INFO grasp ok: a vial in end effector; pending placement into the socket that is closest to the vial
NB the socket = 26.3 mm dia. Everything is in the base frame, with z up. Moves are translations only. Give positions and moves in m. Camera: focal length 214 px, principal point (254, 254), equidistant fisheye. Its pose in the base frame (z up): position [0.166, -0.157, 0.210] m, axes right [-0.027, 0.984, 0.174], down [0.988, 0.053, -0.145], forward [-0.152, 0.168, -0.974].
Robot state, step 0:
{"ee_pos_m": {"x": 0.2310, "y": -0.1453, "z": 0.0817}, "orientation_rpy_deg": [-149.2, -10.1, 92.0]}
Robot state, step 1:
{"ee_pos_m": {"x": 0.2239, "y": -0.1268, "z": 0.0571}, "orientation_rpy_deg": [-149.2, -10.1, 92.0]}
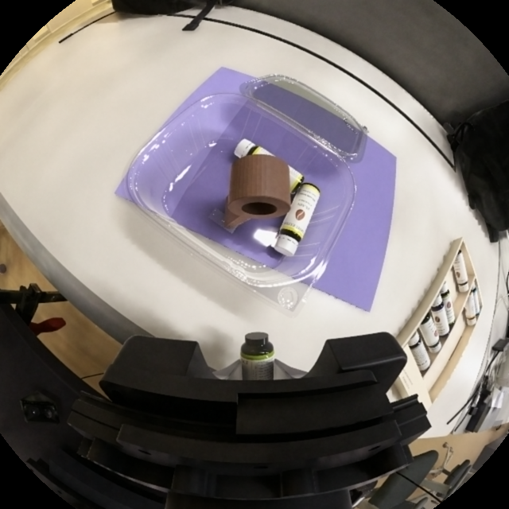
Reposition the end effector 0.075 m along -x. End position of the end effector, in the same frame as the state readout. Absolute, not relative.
{"x": 0.1489, "y": -0.1268, "z": 0.0571}

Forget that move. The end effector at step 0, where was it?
{"x": 0.2310, "y": -0.1453, "z": 0.0817}
